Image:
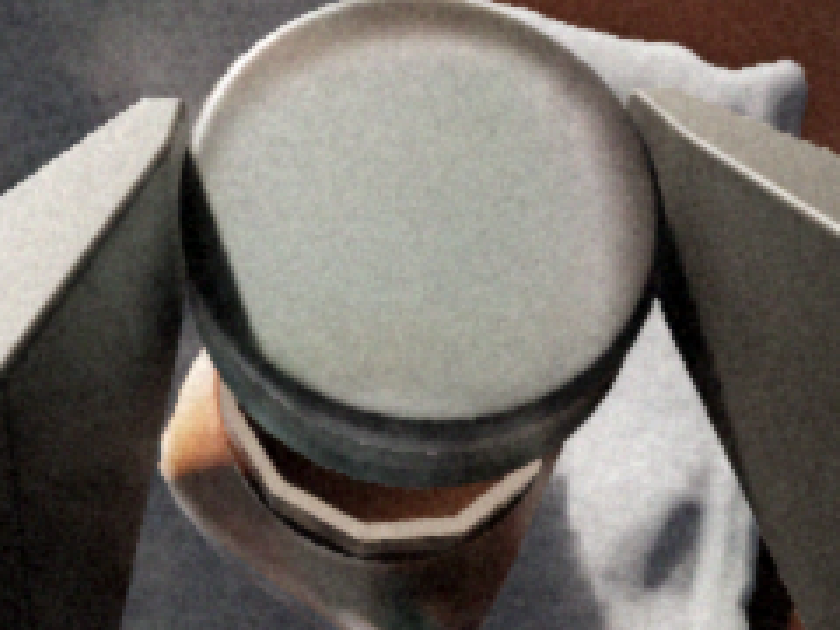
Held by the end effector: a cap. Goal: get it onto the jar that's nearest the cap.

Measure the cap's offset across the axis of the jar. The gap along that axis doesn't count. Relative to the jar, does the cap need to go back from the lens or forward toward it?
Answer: Forward toward the lens, 4.6 mm.
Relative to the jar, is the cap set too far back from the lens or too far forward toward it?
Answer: Too far back from the lens, 4.6 mm.
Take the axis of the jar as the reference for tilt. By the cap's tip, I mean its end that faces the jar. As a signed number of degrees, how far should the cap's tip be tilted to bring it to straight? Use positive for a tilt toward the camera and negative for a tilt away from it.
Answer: -4°
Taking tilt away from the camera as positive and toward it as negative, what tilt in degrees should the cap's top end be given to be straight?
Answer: -4°
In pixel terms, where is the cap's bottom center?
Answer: (409, 248)
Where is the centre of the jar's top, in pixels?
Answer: (390, 344)
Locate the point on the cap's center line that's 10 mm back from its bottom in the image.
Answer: (418, 197)
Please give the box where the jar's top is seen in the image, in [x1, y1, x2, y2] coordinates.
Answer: [216, 181, 566, 542]
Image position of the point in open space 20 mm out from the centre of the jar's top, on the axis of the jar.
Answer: (404, 276)
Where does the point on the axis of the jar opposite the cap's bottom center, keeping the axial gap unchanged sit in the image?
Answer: (400, 296)
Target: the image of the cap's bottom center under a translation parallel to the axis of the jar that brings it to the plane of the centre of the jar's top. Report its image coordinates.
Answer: (398, 300)
